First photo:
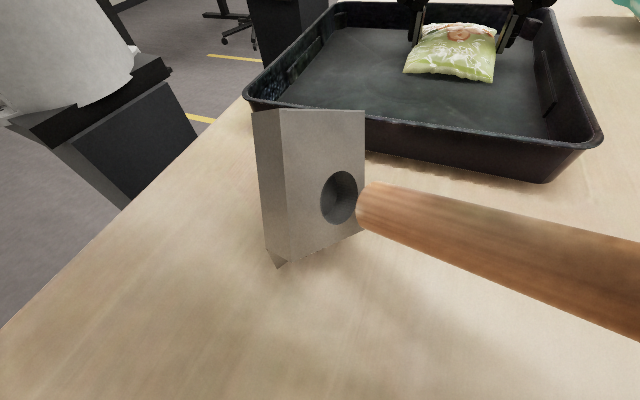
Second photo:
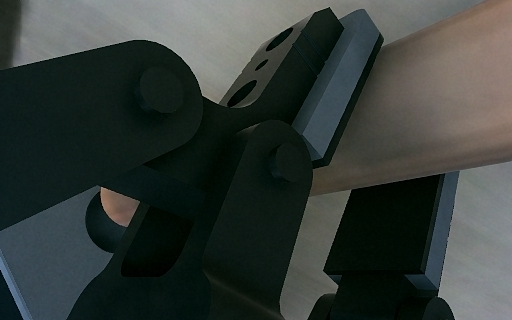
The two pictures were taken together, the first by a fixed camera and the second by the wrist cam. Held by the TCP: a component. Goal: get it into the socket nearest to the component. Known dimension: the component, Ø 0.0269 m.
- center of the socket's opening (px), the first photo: (340,198)
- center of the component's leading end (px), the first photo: (369,204)
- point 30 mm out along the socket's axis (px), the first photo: (386,208)
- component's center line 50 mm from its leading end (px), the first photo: (468,236)
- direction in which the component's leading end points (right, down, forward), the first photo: [-0.67, -0.25, 0.70]
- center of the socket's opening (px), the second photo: (121,218)
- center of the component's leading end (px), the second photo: (130,195)
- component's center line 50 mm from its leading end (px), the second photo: (194,175)
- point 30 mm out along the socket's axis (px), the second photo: (146,213)
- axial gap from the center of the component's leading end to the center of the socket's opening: 14.1 mm
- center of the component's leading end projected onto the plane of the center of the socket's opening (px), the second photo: (119,198)
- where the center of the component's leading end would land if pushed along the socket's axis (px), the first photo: (350,200)

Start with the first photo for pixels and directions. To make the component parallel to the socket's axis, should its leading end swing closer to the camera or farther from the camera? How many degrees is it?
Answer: farther, 1 degree

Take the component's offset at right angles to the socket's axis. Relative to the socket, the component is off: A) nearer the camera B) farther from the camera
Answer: B

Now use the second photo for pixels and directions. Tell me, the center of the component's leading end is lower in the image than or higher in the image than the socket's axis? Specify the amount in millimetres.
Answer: higher, 8.6 mm

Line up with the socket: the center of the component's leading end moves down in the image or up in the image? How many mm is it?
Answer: down, 8.6 mm
